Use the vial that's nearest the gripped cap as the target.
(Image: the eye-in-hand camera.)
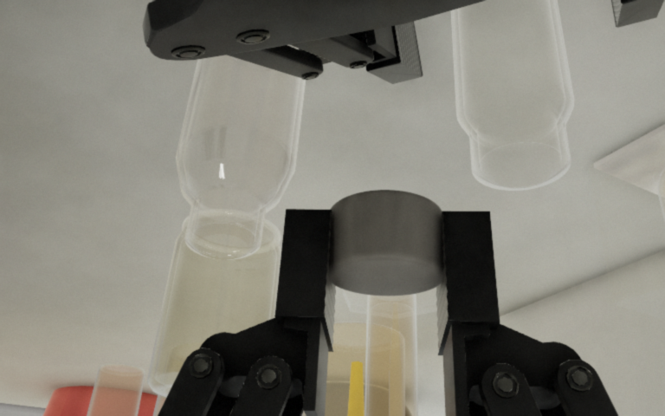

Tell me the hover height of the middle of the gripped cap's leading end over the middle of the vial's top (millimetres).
5 mm
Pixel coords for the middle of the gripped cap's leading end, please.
[385, 214]
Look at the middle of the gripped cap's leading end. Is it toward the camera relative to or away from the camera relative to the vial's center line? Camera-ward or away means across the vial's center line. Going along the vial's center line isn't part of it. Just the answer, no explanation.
Away
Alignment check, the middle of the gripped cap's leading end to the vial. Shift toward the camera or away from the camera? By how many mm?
Toward, 3 mm
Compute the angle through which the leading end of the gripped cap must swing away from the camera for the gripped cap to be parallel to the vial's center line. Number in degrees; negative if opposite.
3
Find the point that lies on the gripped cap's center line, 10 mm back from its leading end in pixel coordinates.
[384, 267]
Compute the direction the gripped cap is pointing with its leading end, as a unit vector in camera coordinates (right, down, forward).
[0.05, -0.90, 0.43]
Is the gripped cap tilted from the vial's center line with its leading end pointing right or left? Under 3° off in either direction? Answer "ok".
ok
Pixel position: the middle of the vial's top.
[521, 174]
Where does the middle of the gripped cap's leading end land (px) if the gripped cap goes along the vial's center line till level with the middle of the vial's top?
[385, 191]
